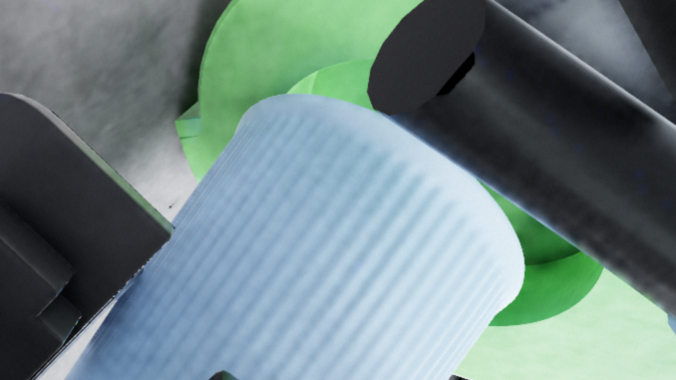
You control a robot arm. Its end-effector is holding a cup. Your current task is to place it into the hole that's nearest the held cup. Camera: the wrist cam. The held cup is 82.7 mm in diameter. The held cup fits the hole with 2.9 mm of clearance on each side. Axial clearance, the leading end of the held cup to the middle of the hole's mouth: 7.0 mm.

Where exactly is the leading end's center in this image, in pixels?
(360, 209)
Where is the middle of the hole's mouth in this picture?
(406, 204)
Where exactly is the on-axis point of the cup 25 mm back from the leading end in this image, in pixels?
(310, 278)
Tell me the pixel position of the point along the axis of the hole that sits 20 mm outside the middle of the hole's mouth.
(372, 254)
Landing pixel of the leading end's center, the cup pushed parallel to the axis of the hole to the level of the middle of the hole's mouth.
(372, 193)
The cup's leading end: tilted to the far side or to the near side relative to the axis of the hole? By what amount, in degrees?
Near side, 9.6 degrees
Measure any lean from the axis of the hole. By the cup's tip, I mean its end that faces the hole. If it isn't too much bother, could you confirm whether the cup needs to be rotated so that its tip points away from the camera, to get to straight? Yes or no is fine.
Yes
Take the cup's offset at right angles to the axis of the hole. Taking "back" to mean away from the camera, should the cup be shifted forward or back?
forward
